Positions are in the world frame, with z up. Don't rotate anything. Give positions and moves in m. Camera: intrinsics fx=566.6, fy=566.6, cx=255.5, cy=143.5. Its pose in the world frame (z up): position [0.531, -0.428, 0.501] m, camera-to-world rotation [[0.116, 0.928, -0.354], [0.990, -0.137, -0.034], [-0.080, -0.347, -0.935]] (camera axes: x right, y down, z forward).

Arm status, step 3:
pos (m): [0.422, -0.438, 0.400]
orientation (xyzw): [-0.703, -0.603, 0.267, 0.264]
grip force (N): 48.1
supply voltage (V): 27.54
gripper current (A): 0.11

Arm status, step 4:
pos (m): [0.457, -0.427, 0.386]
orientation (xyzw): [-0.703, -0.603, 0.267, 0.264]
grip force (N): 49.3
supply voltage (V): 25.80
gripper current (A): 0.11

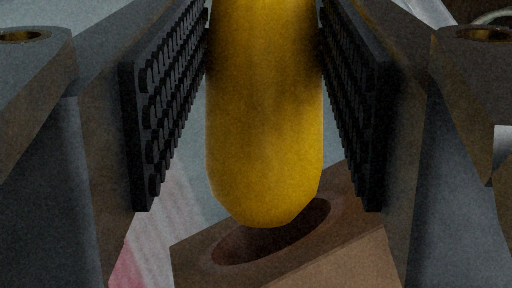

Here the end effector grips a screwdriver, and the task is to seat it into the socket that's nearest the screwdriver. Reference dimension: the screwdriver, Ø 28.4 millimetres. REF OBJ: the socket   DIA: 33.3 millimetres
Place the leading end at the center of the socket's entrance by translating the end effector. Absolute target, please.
[0.459, -0.426, 0.380]

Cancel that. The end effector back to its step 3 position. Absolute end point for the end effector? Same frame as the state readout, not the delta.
[0.422, -0.438, 0.400]
